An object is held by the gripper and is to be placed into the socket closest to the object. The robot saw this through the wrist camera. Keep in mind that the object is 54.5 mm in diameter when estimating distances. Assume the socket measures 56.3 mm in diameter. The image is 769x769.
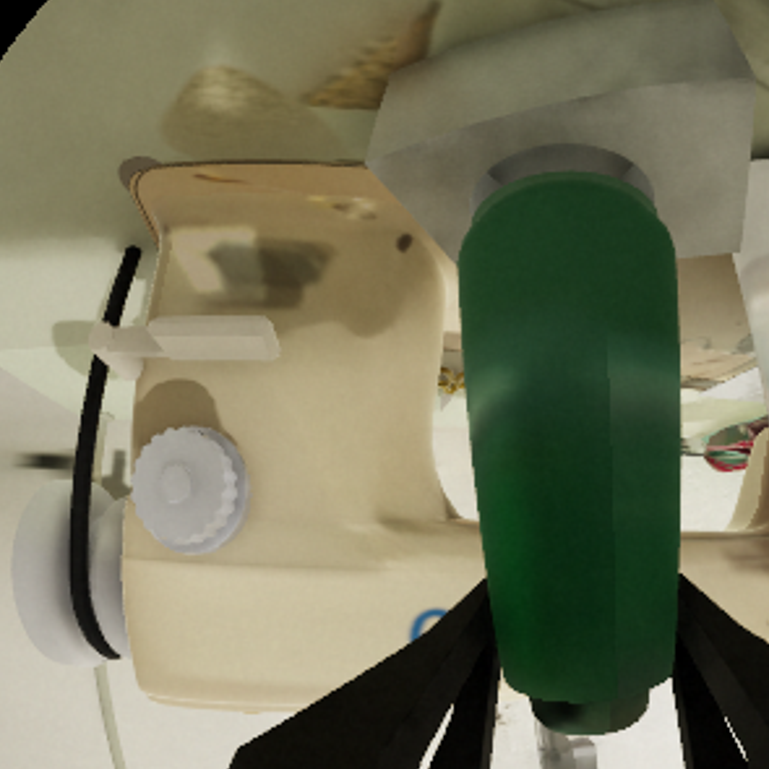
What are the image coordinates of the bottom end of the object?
(565, 229)

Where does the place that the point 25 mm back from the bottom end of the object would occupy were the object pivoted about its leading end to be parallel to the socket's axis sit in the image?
(569, 312)

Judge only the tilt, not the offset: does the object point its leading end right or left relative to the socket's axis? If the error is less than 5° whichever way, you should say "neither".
neither

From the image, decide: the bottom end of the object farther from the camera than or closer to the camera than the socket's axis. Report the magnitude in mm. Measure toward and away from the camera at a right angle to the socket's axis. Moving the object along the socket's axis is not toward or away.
14.7 mm closer

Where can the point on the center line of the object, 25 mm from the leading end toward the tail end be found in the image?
(569, 314)

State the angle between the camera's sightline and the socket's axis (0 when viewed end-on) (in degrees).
50

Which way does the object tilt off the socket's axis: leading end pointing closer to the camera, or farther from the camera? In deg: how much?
4° closer

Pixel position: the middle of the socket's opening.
(562, 209)

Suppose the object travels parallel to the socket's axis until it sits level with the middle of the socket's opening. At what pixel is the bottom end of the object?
(561, 177)

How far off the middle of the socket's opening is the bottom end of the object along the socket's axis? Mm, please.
19.6 mm
